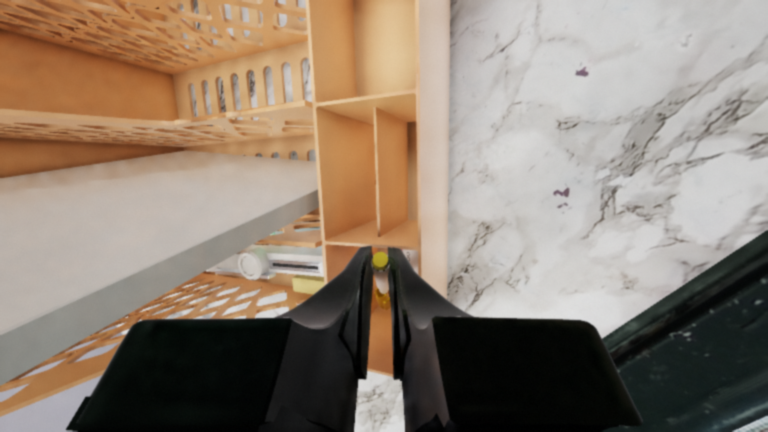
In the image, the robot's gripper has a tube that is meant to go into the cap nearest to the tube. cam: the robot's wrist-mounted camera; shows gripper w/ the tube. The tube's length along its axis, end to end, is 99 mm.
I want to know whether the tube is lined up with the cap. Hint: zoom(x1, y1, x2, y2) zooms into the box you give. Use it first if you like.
zoom(320, 240, 420, 340)
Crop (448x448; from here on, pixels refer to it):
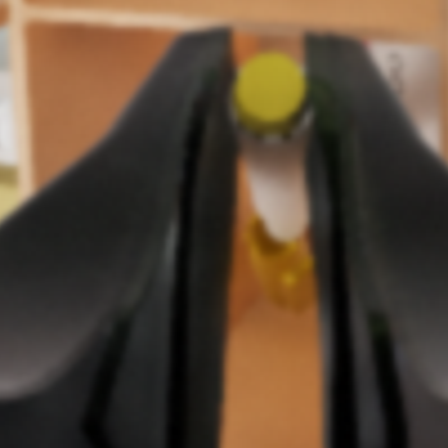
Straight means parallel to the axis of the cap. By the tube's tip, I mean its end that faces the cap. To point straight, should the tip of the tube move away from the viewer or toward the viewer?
toward
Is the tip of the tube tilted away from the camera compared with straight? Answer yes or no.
yes
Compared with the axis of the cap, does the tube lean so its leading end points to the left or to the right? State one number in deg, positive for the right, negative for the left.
-1
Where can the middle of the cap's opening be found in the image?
[273, 232]
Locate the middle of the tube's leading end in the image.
[286, 219]
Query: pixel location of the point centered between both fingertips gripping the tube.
[274, 12]
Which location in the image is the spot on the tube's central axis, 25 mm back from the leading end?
[283, 197]
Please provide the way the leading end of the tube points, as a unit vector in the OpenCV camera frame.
[0.02, 0.38, 0.92]
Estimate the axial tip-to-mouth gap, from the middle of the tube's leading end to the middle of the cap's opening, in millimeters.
4.9 mm
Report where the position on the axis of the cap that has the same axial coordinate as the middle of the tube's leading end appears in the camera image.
[271, 222]
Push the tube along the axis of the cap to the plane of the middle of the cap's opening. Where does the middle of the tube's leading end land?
[288, 229]
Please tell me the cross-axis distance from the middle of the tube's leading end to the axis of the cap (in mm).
2.8 mm
